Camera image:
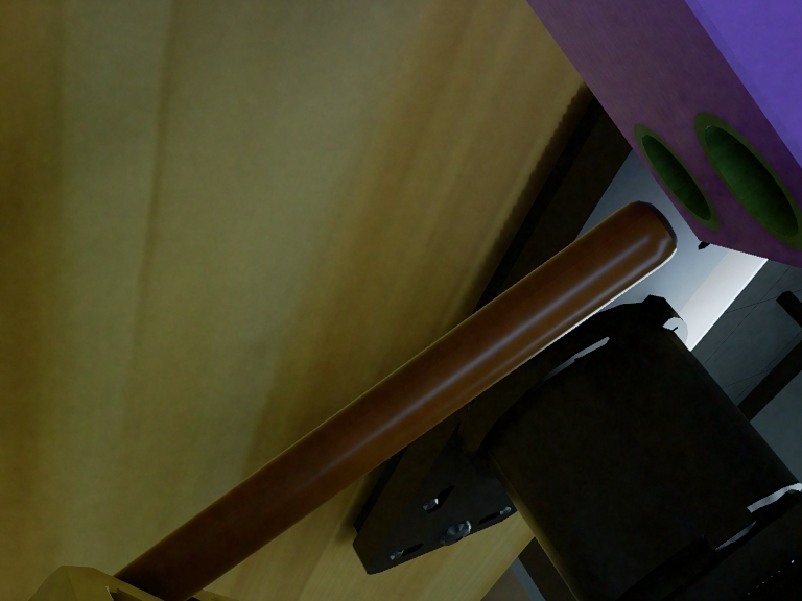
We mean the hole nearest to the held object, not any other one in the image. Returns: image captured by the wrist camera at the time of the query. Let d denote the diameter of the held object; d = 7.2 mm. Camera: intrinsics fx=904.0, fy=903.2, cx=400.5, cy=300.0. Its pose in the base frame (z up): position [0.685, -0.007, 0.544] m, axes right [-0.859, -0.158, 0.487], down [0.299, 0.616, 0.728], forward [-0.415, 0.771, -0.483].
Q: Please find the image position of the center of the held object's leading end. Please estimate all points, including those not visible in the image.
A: x=665, y=219
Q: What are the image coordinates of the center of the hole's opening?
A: x=675, y=177
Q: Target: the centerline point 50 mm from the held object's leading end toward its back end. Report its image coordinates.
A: x=279, y=494
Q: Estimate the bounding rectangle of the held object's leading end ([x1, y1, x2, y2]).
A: [644, 192, 686, 246]
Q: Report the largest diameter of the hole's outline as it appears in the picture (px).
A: 108 px
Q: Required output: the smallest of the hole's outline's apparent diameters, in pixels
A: 24 px
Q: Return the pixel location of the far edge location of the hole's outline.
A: x=667, y=184
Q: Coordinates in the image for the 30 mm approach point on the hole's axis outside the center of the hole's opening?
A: x=453, y=342
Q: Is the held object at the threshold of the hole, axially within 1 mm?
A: No
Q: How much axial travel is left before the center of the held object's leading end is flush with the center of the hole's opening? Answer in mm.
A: 4.6 mm
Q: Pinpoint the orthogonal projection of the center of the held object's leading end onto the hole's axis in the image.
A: x=640, y=203
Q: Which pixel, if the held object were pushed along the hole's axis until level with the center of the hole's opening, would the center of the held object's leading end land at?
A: x=702, y=192
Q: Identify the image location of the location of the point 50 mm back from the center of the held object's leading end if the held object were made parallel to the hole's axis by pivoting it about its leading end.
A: x=282, y=502
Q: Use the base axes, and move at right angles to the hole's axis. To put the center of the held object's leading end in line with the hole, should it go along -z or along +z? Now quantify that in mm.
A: -z, 5.0 mm
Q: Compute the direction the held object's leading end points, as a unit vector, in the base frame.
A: [-0.82, -0.58, 0.02]
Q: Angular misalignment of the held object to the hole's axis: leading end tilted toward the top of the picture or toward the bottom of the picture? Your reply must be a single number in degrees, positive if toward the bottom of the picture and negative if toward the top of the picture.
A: +1
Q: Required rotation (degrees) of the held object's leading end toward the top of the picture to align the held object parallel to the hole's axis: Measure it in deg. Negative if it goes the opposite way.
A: +1
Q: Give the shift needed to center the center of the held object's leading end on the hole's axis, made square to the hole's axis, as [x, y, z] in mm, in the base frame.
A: [-2.4, 3.4, -5.0]
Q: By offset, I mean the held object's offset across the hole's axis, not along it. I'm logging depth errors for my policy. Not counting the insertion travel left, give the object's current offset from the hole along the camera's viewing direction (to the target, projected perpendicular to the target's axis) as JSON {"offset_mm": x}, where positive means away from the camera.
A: {"offset_mm": -5.8}
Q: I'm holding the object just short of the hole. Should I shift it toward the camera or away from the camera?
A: I should shift it away from the camera.
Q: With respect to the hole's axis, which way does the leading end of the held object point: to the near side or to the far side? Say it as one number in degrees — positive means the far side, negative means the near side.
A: 0
